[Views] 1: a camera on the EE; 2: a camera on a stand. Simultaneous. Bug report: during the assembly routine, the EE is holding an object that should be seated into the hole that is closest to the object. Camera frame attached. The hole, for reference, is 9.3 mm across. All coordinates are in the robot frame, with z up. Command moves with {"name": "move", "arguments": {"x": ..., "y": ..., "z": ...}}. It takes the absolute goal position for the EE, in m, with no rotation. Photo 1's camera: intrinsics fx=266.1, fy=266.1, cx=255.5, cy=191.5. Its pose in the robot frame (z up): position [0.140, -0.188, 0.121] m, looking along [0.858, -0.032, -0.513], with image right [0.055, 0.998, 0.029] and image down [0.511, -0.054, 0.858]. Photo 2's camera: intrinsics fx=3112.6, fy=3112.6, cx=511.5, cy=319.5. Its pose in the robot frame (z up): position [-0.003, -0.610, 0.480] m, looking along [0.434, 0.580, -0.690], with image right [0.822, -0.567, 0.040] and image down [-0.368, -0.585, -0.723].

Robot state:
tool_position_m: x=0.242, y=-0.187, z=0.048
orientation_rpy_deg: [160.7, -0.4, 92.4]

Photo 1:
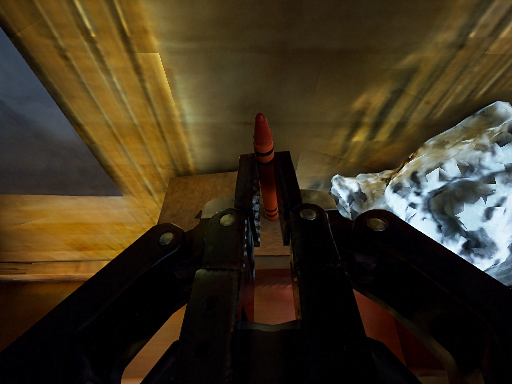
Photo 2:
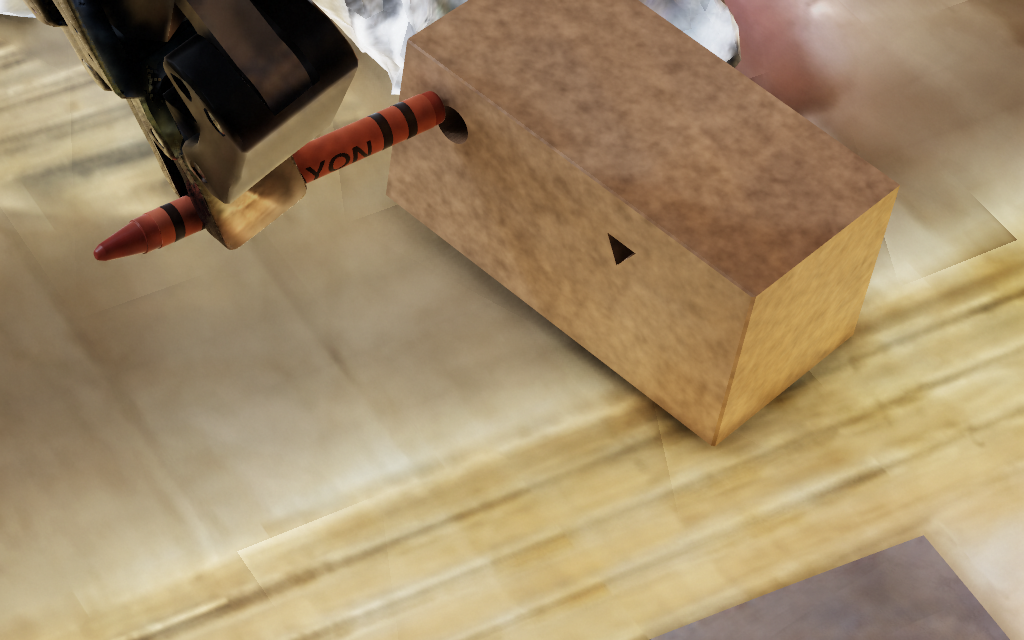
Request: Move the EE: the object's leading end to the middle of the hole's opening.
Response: {"name": "move", "arguments": {"x": 0.244, "y": -0.190, "z": 0.044}}

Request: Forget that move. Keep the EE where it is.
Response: {"name": "move", "arguments": {"x": 0.242, "y": -0.187, "z": 0.048}}
